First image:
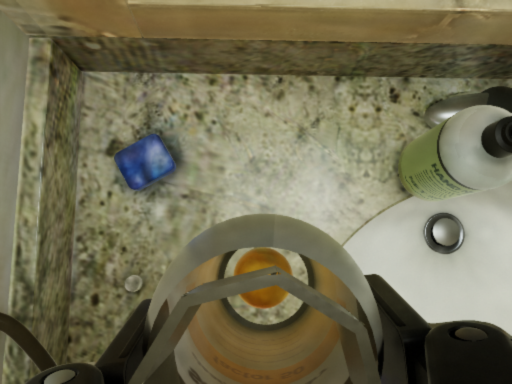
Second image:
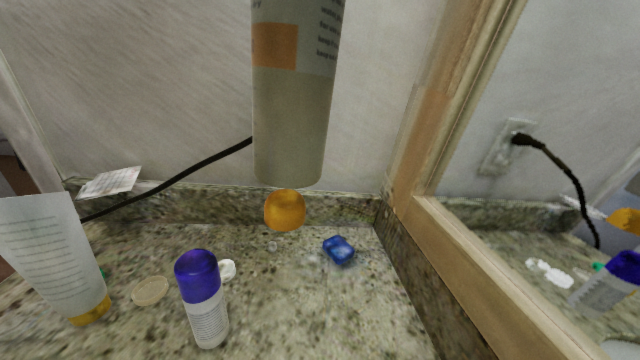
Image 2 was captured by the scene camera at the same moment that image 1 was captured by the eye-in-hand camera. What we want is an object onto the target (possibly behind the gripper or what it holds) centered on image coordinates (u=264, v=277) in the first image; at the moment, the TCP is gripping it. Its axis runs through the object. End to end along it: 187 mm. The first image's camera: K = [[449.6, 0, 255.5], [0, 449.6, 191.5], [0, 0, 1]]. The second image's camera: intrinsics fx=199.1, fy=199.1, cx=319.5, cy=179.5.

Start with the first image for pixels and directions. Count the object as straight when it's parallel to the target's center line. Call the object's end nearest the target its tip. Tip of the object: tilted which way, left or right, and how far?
3.1° to the right
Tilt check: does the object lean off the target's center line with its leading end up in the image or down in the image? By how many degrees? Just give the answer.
Up, 0.3°
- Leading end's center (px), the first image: (266, 281)
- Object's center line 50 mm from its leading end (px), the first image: (265, 290)
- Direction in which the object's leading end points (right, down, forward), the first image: [0.03, 0.12, 0.99]
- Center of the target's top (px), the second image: (287, 194)
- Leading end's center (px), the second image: (288, 174)
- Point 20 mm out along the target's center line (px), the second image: (289, 173)
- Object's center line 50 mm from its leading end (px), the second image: (292, 108)
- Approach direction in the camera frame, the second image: [-0.13, 0.88, 0.46]
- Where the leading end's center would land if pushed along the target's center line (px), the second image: (286, 194)
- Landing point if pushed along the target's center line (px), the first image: (264, 278)
